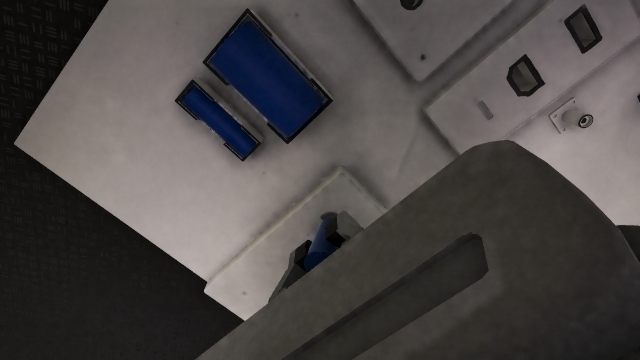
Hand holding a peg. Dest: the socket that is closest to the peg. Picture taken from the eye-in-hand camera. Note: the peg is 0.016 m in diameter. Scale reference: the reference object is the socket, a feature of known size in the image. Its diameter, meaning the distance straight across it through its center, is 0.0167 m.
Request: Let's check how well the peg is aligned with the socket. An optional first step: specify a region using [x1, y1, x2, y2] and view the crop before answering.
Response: [260, 190, 400, 330]
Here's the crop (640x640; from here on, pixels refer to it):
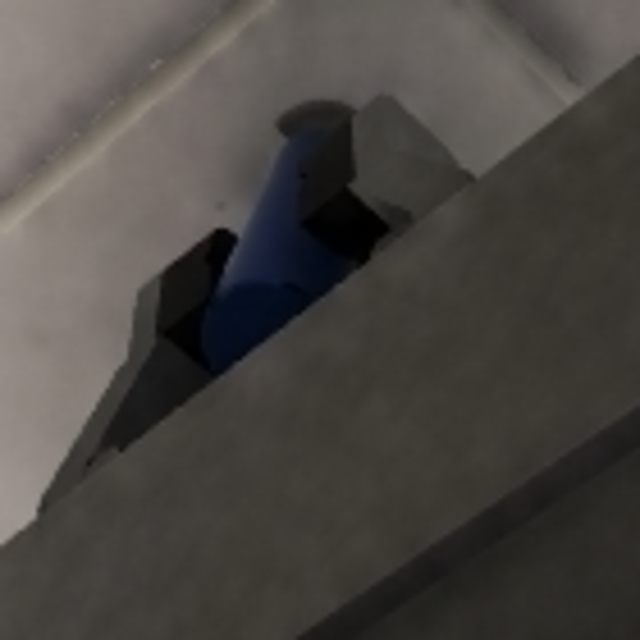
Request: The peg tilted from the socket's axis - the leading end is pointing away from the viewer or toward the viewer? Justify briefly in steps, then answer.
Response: Leading end at (325, 178)
30 mm back along its center line: (293, 269)
If it were straight, that would be at (332, 306)
The difference has a component of 34.6 px toward the viewer
At about 6.41 px/mm, that's 34.6 / 6.41 = 5.4 mm
Its tail end leans asin(5.4 / 30) = 10° that way, so its leading end points away from the viewer
Final answer: away
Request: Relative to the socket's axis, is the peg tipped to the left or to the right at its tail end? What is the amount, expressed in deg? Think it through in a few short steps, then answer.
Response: Leading end at (325, 178)
30 mm back along its center line: (293, 269)
If it were straight, that would be at (332, 306)
The difference has a component of 36.2 px to the left
At about 7.82 px/mm, that's 36.2 / 7.82 = 4.6 mm
Its tail end leans asin(4.6 / 30) = 9° that way, so its leading end points to the right
Final answer: 9° left
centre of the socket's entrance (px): (322, 147)
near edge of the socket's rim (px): (319, 100)
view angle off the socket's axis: 32°
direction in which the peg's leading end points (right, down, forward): [0.17, -0.23, 0.96]
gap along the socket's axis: 11.5 mm
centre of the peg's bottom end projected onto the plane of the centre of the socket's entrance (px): (323, 137)
